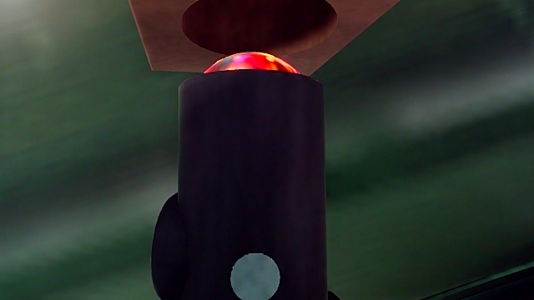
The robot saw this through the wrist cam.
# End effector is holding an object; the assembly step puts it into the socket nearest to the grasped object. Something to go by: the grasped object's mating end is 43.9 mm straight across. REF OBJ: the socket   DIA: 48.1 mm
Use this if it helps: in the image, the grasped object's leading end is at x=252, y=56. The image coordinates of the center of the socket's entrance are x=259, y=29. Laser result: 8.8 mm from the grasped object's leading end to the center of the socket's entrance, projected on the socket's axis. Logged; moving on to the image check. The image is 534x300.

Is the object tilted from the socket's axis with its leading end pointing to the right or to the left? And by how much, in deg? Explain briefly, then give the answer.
Leading end at x=252, y=56
50 mm back along its center line: x=252, y=218
If it were straight, that would be at x=257, y=218
The difference has a component of 4.3 px to the left
At about 3.32 px/mm, that's 4.3 / 3.32 = 1.3 mm
Its tail end leans asin(1.3 / 50) = 1° that way, so its leading end points to the right
Answer: 1° right

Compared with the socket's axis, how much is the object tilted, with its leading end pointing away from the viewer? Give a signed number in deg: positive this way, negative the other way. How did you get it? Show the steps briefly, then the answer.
If it were straight, the object would be seen about 69° from end-on
It's seen about 71° from end-on
Its tail end leans 71 - 69 = 2° away from the viewer, so its leading end points toward the viewer
Answer: -2

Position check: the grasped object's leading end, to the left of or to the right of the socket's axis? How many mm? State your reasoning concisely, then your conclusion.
Leading end at x=252, y=56, socket at x=259, y=29
Gap along the axis ≈ 8.8 mm
Pushed straight in, it lands at x=251, y=29
Its miss has a component of 8.7 px to the left
Scale that way ≈ 3.18 px/mm
Offset = 8.7 / 3.18 = 2.7 mm
Answer: 2.7 mm left

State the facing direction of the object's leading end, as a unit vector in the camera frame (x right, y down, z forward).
[-0.01, -1.00, 0.05]
